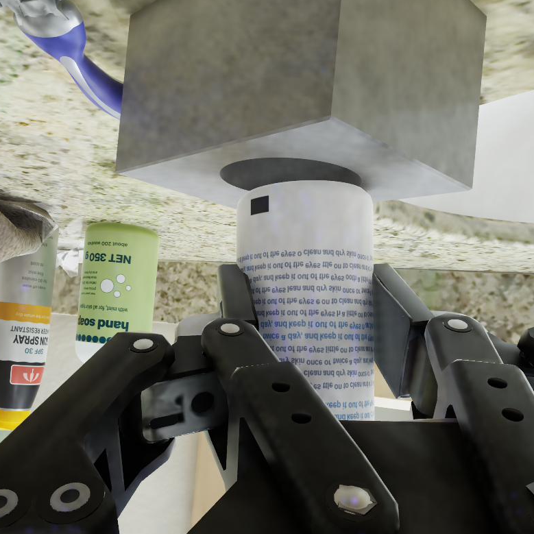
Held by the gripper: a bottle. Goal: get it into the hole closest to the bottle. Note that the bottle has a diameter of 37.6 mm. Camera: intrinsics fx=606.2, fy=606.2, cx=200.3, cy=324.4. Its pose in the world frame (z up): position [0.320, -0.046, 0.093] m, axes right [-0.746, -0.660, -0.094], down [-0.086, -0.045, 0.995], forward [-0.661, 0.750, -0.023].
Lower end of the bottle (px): (303,195)
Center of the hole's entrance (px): (289,179)
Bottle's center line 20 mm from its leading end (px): (303,265)
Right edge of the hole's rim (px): (361,183)
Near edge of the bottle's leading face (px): (305,177)
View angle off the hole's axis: 75°
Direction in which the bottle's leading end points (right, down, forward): [0.01, -1.00, 0.04]
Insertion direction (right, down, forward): [0.09, -1.00, 0.02]
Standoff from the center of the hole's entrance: 2.7 mm
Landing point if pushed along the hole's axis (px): (304,185)
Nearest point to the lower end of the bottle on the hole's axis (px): (288,189)

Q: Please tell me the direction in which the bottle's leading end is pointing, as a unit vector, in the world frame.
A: [0.06, 0.07, -1.00]

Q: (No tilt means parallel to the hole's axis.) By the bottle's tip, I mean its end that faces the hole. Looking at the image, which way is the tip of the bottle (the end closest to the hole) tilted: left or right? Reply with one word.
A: left

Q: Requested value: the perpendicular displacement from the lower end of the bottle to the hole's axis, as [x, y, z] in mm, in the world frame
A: [6.7, -0.2, 0.0]

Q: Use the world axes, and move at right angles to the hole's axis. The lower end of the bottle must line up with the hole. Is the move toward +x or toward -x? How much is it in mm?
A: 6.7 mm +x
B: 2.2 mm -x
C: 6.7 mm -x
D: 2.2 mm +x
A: A

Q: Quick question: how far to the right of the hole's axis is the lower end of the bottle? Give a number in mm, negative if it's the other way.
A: 4.2

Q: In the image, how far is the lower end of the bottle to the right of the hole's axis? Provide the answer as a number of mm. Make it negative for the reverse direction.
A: 4.2

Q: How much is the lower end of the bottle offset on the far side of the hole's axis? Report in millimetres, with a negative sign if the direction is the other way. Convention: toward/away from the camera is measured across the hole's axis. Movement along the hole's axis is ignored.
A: 5.2

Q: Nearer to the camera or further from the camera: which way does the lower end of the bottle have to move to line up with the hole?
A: Nearer

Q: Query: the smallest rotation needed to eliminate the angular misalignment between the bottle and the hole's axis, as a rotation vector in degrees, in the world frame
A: [-4, 3, 0]
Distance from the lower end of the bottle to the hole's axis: 6.7 mm
